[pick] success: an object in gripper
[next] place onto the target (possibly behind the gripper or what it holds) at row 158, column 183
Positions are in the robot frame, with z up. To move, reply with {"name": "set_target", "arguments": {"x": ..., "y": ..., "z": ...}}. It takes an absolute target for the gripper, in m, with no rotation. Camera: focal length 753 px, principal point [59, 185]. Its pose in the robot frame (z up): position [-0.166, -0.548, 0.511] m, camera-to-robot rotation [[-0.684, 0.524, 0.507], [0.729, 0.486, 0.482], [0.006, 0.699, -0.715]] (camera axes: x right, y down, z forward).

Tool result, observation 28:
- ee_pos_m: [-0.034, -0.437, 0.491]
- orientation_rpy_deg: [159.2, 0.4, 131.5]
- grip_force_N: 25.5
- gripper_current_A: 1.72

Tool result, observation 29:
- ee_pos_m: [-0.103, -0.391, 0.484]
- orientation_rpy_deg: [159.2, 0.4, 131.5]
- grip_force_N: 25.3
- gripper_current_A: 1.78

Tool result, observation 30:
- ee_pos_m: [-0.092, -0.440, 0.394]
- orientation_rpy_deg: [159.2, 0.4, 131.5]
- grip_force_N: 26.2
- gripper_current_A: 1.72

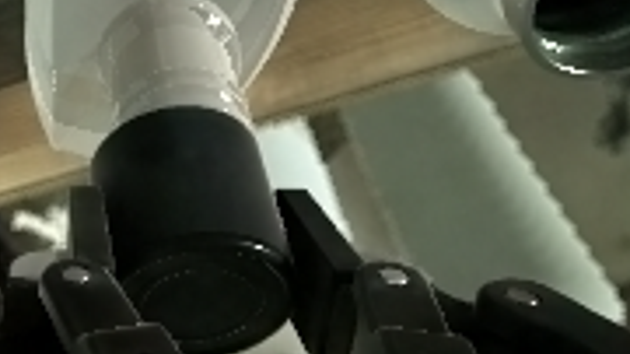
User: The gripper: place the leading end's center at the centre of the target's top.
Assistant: {"name": "set_target", "arguments": {"x": -0.093, "y": -0.437, "z": 0.388}}
